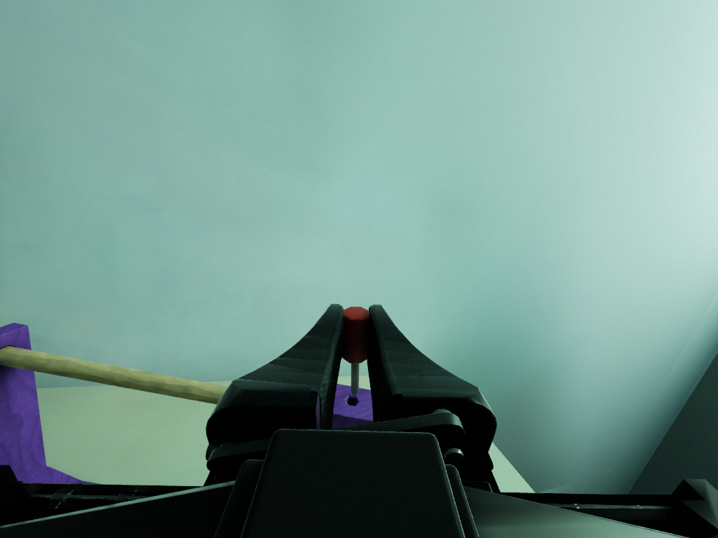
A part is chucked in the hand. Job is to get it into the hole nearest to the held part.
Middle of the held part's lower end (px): (354, 394)
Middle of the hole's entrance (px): (351, 400)
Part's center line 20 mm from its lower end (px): (355, 362)
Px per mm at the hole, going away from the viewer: 1.4
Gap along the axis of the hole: 0.0061 m
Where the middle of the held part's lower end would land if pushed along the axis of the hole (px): (352, 404)
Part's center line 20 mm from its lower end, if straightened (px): (362, 361)

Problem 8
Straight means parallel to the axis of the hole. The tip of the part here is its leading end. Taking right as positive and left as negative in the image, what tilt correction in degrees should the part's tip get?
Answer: -10°

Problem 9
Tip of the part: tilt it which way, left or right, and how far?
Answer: 10° to the left

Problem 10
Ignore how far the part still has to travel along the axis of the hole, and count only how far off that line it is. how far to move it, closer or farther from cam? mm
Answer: farther, 2.4 mm

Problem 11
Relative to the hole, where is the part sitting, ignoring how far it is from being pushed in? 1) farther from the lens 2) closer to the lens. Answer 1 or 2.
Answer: 2

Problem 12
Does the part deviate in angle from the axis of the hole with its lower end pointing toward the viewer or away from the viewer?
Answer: Away

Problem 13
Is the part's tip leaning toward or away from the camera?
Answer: It's leaning away from the camera.

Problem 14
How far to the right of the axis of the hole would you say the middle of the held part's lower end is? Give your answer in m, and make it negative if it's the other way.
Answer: 0.0008

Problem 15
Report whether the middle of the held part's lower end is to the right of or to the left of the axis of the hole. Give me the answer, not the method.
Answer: Right
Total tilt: 12°
